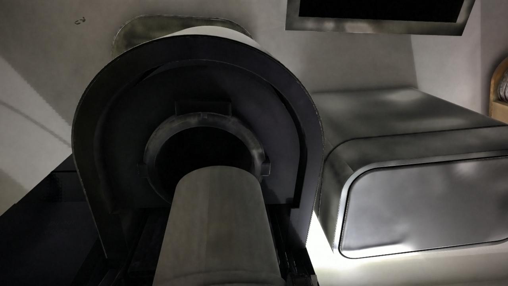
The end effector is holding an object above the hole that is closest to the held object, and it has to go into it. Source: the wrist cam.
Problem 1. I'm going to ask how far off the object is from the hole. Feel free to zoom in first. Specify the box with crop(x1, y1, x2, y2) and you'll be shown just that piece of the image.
crop(130, 36, 380, 286)
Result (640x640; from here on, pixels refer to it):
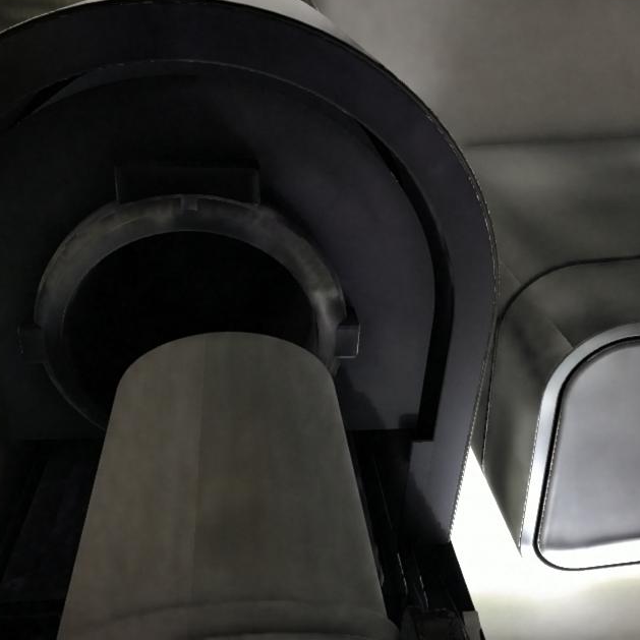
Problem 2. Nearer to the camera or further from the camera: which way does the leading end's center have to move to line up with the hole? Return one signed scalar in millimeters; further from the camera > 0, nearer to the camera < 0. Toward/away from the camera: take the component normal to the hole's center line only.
-3
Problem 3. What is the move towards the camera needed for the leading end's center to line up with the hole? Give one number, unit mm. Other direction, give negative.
3
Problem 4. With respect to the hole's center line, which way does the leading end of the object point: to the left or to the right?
Left
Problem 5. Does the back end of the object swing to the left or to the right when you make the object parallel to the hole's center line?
Left
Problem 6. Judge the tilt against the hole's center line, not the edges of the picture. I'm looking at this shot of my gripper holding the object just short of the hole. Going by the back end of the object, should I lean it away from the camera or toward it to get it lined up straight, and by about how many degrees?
Toward the camera, 19°
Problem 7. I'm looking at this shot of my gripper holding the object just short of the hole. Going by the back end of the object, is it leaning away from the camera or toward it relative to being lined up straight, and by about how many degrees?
Away from the camera, 19°
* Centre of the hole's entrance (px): (194, 346)
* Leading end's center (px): (228, 396)
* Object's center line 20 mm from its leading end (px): (227, 507)
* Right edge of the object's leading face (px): (332, 397)
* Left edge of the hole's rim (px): (62, 338)
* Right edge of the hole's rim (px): (317, 353)
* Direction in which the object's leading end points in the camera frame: [-0.10, -0.72, 0.69]
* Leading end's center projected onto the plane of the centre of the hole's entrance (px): (229, 363)
